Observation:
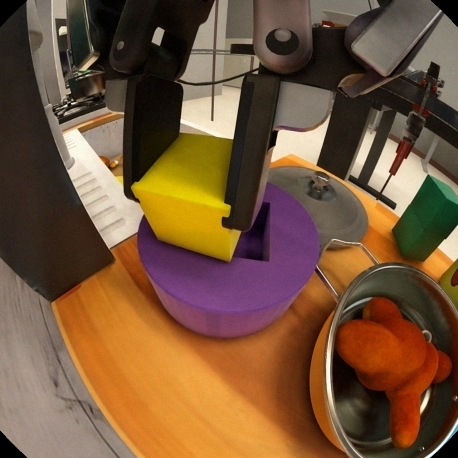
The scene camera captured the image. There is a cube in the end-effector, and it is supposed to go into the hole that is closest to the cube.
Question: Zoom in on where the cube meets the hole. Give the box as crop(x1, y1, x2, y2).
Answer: crop(40, 90, 280, 330)
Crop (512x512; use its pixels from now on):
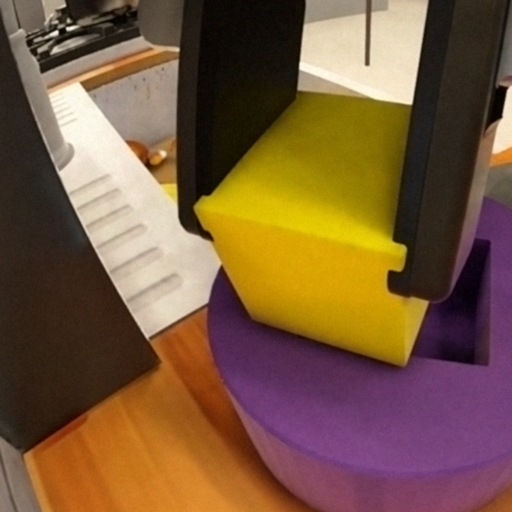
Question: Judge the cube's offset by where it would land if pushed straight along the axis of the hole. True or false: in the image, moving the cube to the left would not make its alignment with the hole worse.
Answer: False
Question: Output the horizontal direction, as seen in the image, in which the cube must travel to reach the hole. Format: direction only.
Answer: right
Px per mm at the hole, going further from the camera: 3.7
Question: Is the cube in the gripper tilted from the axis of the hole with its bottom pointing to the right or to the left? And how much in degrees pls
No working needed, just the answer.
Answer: Right, 4 degrees
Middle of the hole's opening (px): x=405, y=282
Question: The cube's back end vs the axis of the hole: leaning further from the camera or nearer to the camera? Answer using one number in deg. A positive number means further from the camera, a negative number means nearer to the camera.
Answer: -10
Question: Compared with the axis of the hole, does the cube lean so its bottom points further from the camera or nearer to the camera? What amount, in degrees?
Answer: Further, 10 degrees
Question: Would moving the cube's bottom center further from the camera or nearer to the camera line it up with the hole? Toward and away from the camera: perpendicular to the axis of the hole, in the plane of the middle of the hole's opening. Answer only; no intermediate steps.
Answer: Further
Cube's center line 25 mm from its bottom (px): x=338, y=170
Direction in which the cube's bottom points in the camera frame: [0.01, 0.55, 0.84]
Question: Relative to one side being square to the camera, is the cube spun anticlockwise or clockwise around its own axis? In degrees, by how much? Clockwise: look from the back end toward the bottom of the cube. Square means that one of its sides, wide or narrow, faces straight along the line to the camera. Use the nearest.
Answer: Clockwise, 30 degrees
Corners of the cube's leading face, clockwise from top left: x=319, y=204, x=452, y=235, x=405, y=368, x=251, y=319
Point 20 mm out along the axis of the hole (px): x=413, y=195
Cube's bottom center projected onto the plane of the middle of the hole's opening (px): x=355, y=288
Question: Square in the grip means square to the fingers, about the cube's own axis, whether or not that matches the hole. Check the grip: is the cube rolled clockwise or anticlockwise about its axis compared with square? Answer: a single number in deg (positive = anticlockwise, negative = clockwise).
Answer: 0
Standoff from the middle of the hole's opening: 3 mm
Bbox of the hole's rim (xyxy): [296, 219, 490, 367]
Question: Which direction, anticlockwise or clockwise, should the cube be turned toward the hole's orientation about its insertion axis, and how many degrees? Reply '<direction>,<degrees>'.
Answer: anticlockwise,10
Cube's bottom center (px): x=355, y=275
